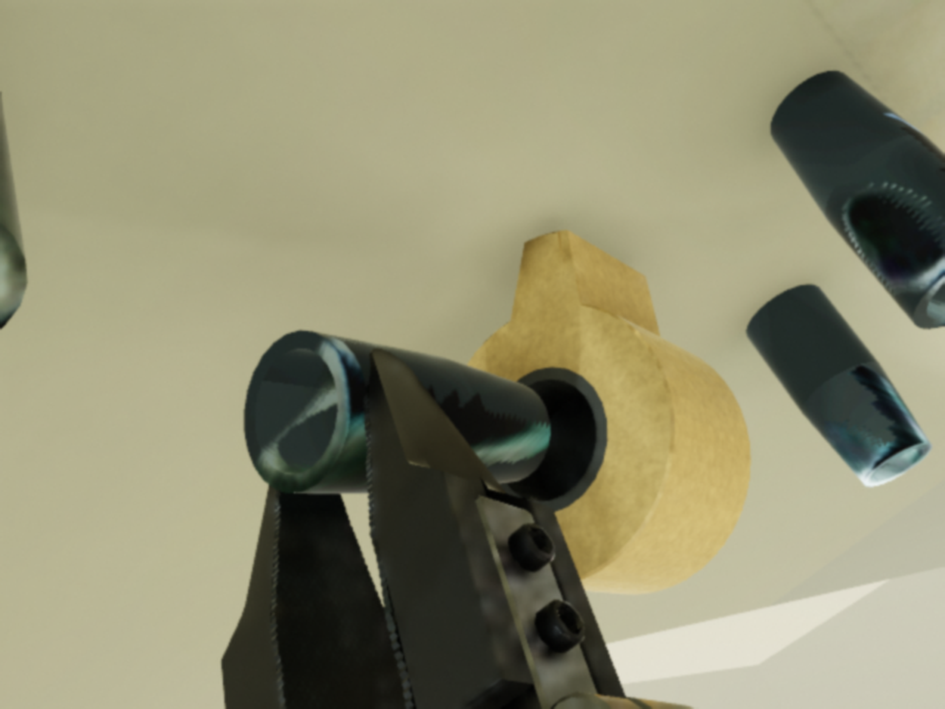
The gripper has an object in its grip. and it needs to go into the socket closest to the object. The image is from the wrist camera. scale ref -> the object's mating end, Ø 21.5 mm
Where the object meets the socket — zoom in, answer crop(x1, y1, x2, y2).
crop(260, 160, 790, 690)
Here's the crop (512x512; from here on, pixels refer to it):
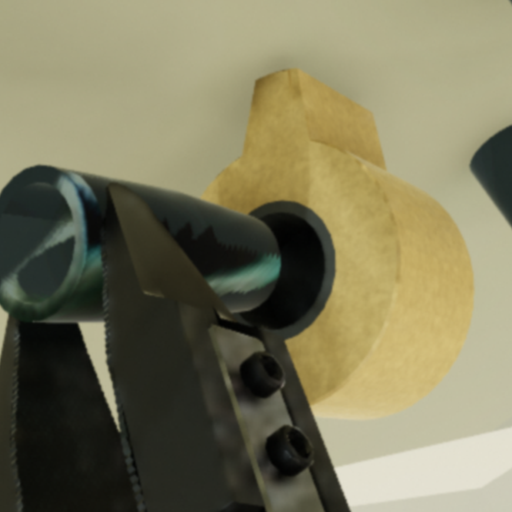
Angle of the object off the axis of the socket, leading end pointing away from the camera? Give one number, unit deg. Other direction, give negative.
+2
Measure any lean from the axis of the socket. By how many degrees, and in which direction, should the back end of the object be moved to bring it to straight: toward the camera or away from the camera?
2°, away from the camera
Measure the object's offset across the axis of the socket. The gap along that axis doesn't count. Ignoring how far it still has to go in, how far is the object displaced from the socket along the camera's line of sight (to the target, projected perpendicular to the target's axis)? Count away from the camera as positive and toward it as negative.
+2 mm
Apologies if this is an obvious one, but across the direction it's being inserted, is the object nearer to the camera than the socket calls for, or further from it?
further
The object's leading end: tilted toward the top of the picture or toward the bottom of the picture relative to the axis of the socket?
Up
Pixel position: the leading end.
(240, 263)
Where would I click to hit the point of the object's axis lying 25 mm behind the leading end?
(154, 254)
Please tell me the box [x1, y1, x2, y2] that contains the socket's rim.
[227, 211, 324, 330]
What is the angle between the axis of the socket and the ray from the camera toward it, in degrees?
37
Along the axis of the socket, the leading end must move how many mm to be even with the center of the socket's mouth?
8 mm
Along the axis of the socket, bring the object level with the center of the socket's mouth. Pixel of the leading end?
(264, 269)
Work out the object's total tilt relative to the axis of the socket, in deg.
7
